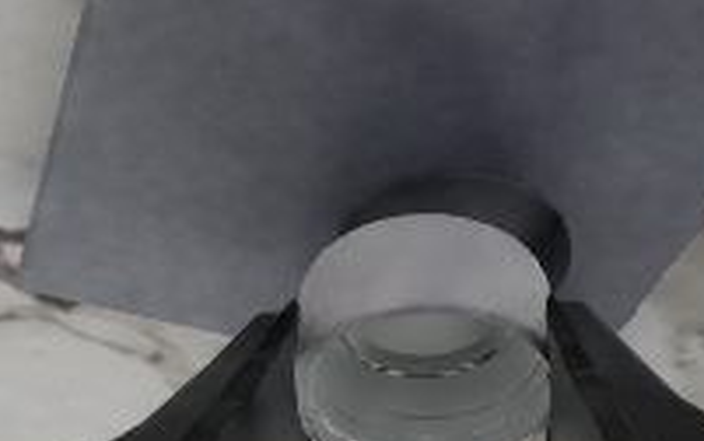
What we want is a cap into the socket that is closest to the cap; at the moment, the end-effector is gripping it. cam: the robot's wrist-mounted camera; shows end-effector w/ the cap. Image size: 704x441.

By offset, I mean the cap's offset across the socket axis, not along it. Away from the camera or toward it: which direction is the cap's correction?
Away from the camera.

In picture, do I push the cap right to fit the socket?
Yes

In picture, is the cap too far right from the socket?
No
